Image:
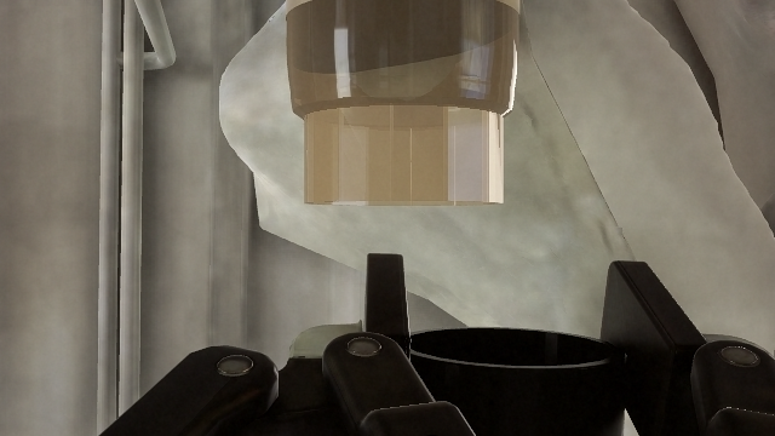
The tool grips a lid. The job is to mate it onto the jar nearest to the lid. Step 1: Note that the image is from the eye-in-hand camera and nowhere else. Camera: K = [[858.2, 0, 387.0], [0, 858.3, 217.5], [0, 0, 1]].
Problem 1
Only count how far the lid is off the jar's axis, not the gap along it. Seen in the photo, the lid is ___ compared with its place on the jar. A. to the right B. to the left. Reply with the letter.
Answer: A
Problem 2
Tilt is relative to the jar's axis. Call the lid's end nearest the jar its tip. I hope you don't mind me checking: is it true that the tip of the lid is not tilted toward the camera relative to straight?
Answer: No
